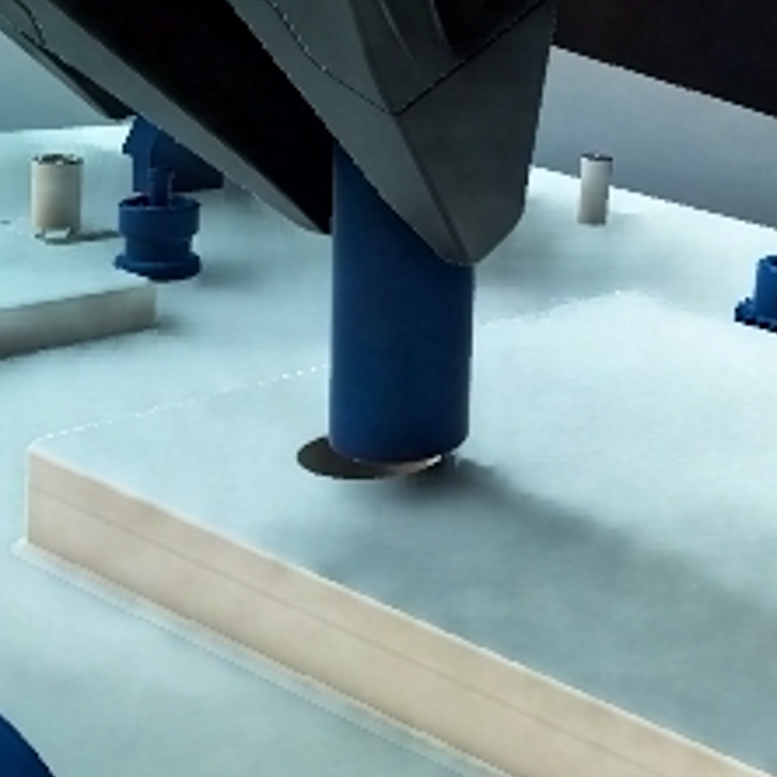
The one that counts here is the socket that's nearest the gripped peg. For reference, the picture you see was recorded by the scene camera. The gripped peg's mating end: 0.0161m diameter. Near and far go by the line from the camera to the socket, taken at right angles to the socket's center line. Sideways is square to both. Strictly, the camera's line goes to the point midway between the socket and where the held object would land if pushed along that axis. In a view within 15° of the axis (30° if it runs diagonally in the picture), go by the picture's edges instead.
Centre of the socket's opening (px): (372, 451)
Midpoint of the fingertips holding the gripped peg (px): (404, 232)
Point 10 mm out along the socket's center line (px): (376, 380)
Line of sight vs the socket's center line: 67 deg
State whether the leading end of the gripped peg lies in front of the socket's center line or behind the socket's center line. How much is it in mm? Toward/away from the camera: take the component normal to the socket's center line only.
In front, 5.1 mm
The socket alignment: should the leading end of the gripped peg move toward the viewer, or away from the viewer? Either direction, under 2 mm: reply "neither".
Away
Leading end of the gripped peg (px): (400, 439)
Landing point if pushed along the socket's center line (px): (398, 466)
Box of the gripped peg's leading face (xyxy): [328, 414, 468, 466]
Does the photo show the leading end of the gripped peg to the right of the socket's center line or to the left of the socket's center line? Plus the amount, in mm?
Right, 3.2 mm
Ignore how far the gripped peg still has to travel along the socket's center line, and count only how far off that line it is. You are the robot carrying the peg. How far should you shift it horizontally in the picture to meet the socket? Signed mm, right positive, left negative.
-3.2 mm
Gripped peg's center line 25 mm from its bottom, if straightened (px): (412, 254)
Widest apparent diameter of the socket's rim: 146 px
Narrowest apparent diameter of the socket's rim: 51 px
